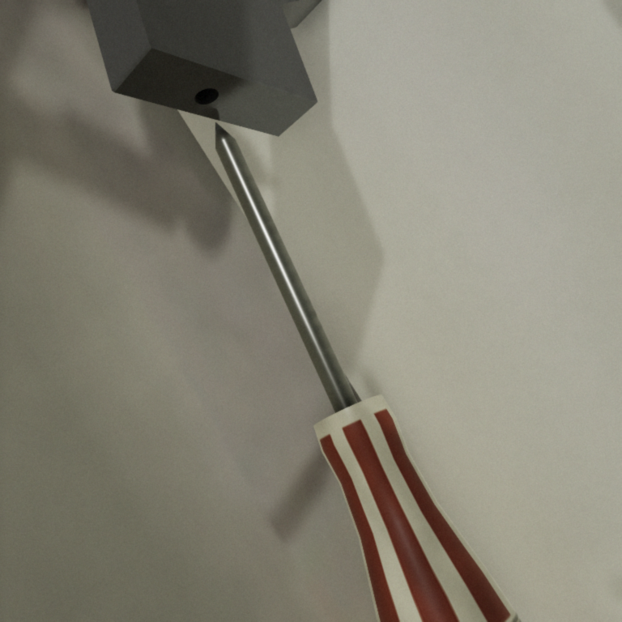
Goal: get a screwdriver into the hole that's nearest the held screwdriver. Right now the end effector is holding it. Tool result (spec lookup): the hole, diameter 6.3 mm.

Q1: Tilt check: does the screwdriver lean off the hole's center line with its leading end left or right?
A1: left
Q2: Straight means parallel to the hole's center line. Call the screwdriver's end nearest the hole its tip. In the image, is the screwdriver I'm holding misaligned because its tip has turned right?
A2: No
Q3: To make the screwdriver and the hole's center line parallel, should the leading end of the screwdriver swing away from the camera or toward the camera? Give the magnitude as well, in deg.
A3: away, 4°
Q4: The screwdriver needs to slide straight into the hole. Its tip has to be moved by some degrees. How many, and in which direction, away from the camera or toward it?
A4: 4 degrees, away from the camera.
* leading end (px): (215, 121)
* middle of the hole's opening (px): (206, 96)
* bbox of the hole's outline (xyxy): [194, 88, 218, 104]
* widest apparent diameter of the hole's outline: 25 px
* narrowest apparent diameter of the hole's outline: 15 px
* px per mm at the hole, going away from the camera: 2.4
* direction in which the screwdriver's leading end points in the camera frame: [-0.41, -0.89, 0.22]
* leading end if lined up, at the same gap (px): (214, 121)
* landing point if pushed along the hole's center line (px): (207, 97)
